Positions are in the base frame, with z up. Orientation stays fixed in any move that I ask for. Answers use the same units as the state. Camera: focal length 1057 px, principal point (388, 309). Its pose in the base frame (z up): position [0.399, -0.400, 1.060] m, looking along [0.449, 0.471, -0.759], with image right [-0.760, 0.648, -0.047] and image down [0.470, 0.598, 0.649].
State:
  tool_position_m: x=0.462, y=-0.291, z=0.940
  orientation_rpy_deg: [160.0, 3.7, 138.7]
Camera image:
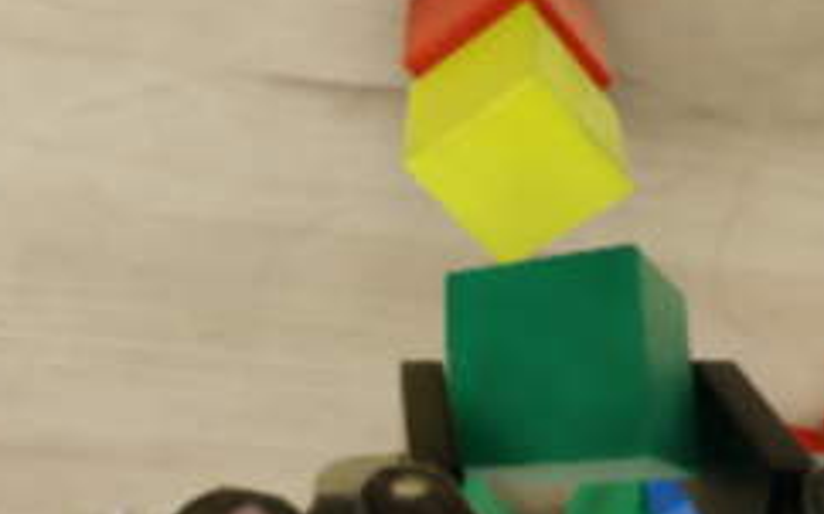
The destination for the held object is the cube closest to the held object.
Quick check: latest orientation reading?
[160.0, 3.7, 138.7]

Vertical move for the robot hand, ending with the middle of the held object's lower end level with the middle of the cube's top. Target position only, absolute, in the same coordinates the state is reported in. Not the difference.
x=0.462, y=-0.291, z=0.910
